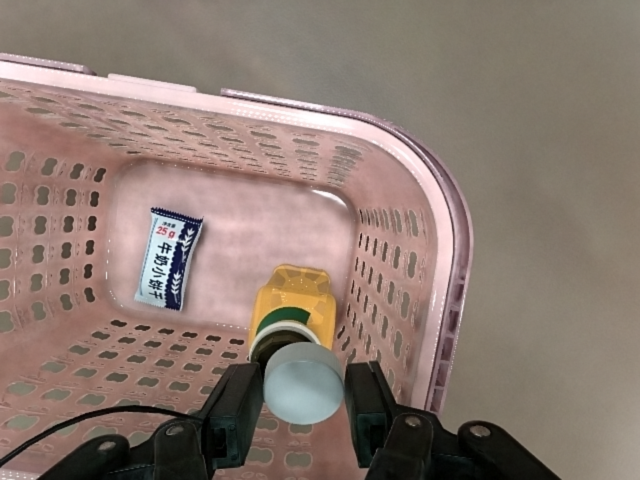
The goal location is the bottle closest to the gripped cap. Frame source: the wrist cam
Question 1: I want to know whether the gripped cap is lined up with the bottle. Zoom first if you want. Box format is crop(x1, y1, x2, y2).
crop(230, 290, 390, 450)
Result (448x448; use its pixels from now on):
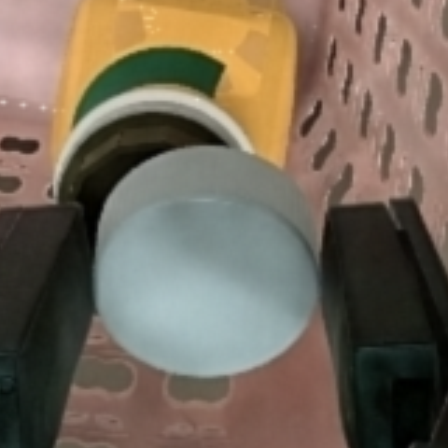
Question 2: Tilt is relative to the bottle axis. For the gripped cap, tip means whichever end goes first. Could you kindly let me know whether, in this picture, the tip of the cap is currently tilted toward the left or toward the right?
The tip is tilted toward the left.
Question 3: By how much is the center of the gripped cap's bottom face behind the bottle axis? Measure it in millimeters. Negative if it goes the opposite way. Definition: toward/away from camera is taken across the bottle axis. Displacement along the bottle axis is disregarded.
-3
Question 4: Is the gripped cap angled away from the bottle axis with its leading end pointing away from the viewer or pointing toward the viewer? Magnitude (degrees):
toward, 13°
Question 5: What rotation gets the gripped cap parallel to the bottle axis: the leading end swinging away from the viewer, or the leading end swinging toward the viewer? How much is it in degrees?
away, 13°
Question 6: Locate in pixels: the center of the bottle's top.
[150, 228]
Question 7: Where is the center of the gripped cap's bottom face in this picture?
[208, 237]
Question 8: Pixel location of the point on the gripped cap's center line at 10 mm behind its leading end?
[206, 279]
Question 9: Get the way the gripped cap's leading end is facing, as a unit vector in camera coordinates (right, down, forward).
[-0.02, -0.31, 0.95]
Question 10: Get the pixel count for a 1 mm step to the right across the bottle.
5.4
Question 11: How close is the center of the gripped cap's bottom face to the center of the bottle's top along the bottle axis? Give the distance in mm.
6 mm
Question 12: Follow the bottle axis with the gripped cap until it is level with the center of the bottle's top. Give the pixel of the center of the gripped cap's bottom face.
[209, 221]
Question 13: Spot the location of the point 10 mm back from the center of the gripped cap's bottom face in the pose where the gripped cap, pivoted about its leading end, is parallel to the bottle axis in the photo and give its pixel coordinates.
[205, 267]
